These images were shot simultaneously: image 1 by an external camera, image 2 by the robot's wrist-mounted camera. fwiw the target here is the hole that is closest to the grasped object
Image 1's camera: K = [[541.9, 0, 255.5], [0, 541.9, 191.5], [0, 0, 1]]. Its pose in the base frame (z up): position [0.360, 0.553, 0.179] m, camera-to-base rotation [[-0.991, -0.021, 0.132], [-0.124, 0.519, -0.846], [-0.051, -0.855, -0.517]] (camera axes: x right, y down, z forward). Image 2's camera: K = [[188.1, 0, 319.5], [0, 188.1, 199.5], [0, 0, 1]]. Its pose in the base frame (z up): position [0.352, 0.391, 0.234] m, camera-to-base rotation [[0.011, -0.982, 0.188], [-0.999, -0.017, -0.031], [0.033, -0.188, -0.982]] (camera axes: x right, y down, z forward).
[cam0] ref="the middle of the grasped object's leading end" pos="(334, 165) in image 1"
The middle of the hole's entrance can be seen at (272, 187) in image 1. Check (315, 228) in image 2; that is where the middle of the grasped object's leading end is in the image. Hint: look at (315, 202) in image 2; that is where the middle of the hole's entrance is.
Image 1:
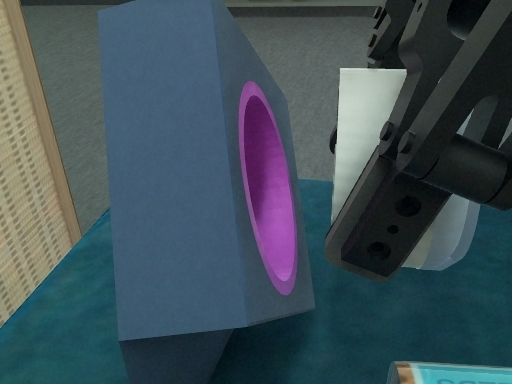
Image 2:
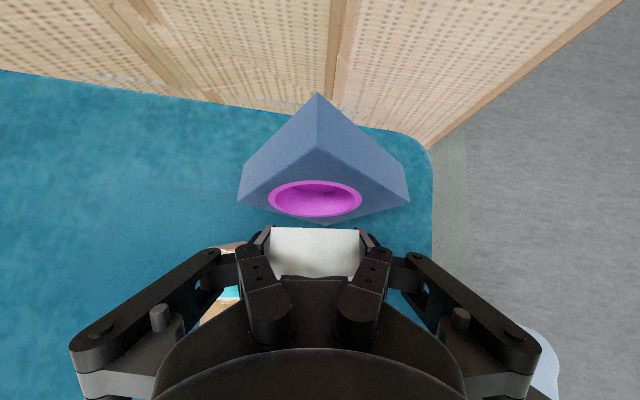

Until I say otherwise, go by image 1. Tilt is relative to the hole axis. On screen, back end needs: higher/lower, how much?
Higher, 13°
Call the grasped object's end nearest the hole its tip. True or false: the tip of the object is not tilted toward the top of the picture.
False
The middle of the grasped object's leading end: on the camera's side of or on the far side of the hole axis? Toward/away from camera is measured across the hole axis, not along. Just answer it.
camera's side
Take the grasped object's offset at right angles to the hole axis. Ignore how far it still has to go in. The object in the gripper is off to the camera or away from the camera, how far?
To the camera, 2 mm.
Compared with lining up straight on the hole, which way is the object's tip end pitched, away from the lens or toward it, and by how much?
Toward the lens, 6°
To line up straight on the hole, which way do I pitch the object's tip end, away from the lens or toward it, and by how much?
Away from the lens, 6°
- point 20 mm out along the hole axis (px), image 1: (328, 177)
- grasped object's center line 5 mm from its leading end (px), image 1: (349, 166)
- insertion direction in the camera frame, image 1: [-0.96, 0.16, 0.24]
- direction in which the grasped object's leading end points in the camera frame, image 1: [-0.99, -0.05, 0.13]
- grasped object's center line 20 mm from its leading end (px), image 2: (314, 256)
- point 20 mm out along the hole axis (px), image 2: (314, 226)
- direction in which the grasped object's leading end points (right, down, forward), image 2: [0.03, -0.99, 0.16]
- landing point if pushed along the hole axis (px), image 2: (315, 200)
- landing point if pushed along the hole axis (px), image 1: (269, 177)
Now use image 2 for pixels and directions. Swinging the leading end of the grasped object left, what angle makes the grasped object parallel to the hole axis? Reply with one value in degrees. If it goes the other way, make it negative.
+1
